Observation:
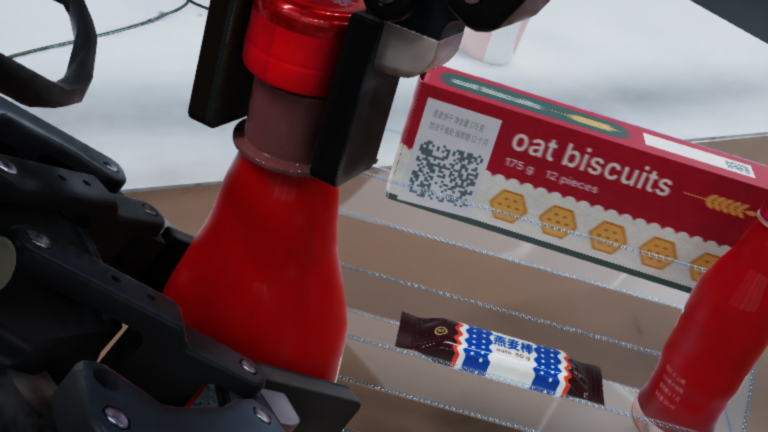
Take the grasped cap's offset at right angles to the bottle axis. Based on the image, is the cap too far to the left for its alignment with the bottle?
Yes

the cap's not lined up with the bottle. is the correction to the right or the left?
to the right

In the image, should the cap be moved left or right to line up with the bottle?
Right

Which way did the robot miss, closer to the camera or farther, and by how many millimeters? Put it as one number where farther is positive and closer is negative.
-1 mm
